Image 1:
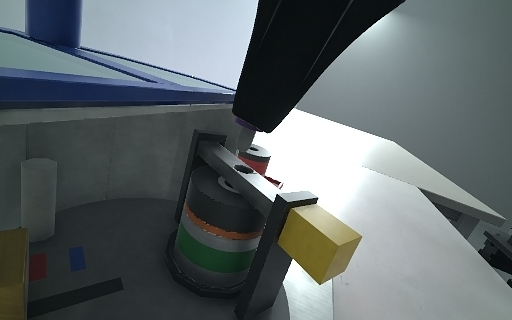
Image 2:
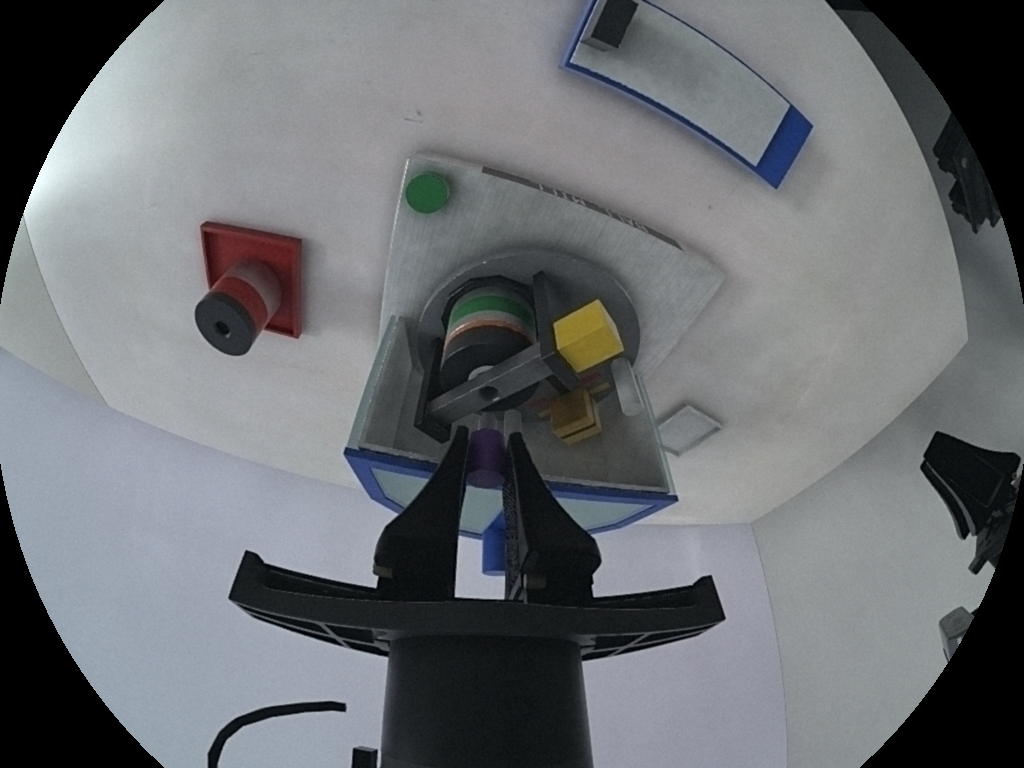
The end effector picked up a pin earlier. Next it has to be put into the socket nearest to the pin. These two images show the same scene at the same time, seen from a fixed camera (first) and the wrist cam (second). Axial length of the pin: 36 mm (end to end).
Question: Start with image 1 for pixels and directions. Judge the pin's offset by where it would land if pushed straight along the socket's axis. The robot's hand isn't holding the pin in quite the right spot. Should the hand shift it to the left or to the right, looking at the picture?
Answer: It should shift it to the right.
